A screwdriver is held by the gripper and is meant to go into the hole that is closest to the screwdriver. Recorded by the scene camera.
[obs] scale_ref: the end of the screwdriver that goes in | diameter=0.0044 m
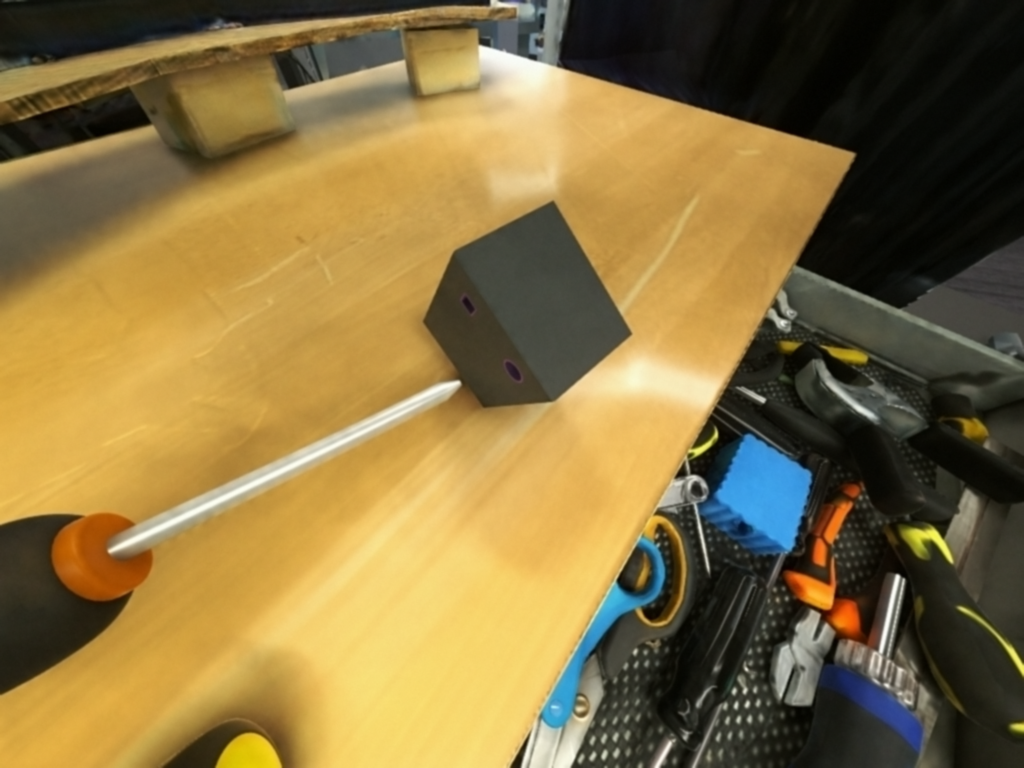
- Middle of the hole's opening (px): [513, 371]
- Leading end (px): [459, 382]
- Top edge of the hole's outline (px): [506, 361]
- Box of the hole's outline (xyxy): [505, 361, 521, 380]
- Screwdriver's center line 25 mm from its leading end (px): [354, 435]
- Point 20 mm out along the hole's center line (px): [452, 417]
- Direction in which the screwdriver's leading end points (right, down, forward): [0.80, -0.43, 0.41]
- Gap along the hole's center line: 14.1 mm
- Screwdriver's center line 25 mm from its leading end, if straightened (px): [365, 450]
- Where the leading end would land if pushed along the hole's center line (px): [503, 351]
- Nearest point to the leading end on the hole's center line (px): [471, 402]

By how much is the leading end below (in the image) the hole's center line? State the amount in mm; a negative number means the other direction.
-5.6

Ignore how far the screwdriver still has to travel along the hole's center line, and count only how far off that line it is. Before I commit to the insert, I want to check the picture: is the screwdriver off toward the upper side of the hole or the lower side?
It's off toward the upper side in the picture.

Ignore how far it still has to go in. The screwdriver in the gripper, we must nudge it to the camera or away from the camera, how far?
Away from the camera, 2.5 mm.

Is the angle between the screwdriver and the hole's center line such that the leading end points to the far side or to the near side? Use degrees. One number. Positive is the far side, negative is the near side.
2

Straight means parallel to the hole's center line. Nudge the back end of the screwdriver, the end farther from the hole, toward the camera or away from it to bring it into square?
Away from it

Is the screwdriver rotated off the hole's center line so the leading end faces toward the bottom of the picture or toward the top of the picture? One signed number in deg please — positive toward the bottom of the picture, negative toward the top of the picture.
9

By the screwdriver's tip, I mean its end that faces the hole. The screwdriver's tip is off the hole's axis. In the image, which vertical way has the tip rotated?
Down
